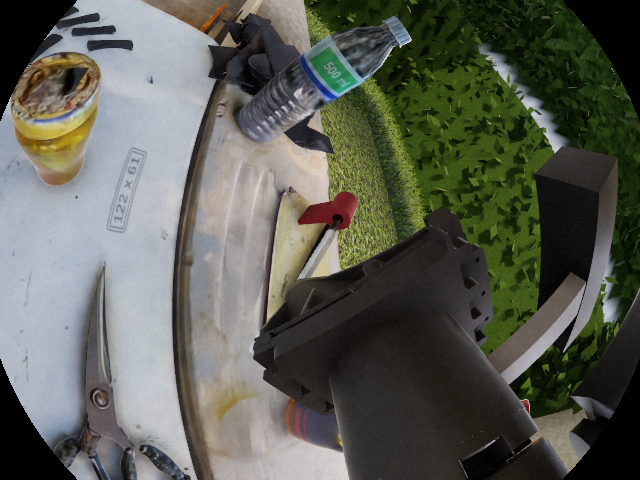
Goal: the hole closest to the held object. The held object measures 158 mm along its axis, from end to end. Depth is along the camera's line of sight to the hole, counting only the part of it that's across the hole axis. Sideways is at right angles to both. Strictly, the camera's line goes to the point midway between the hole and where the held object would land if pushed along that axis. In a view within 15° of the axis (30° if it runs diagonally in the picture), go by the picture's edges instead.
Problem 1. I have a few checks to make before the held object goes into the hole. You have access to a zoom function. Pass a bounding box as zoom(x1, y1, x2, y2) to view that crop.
zoom(290, 170, 390, 270)
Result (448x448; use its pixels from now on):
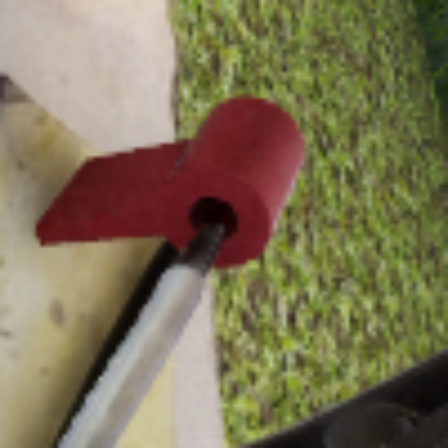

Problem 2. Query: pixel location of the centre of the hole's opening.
(212, 218)

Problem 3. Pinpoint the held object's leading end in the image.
(216, 227)

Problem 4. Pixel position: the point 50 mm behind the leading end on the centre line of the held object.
(134, 361)

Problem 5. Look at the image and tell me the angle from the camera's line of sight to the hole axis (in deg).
36°

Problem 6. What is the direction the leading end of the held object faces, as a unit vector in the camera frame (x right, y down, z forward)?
[0.39, -0.60, 0.70]

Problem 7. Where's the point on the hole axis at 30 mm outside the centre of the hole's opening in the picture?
(173, 292)

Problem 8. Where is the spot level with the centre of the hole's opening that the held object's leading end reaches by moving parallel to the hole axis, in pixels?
(219, 223)

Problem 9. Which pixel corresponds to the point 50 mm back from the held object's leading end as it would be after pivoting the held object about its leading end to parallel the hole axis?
(147, 361)

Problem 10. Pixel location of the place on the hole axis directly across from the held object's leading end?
(210, 223)
